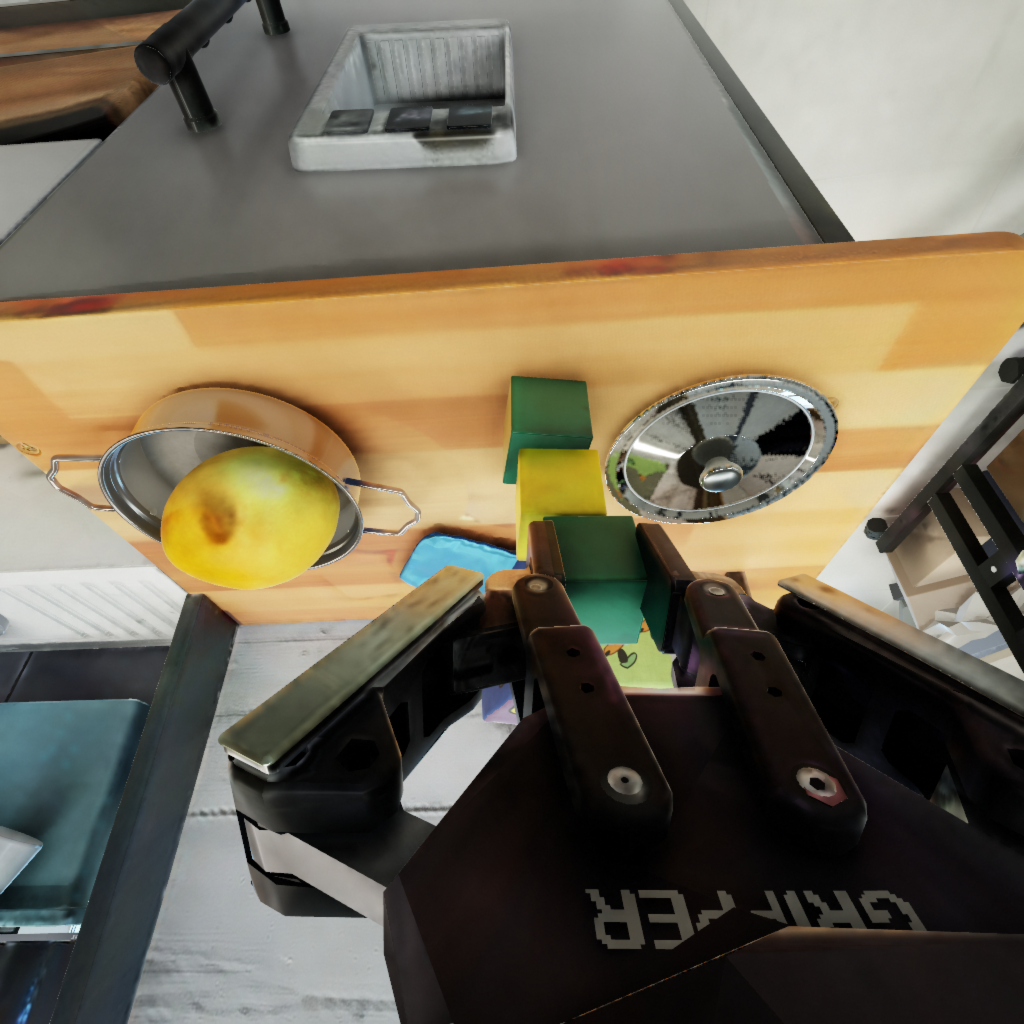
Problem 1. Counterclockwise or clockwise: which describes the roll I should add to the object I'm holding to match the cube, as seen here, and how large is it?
Clockwise, 2°.
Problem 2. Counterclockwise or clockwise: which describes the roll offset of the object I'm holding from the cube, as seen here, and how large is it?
Counterclockwise, 2°.
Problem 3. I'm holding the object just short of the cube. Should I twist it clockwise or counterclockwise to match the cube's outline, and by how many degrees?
Clockwise, 2 degrees.
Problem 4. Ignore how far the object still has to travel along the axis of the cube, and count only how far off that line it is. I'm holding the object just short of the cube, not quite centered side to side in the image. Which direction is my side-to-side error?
Rightward.
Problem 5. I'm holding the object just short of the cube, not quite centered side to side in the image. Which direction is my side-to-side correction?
Leftward.
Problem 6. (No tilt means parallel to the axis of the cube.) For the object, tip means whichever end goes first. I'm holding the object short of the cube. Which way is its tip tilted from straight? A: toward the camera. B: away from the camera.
B
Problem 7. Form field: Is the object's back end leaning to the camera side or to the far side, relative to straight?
The back end leans 16° to the camera side.
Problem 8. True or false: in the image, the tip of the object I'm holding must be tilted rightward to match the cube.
True
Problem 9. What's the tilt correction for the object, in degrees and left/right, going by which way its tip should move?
3° right
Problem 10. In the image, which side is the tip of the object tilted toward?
Left
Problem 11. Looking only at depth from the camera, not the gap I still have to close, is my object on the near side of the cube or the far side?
It's on the near side.
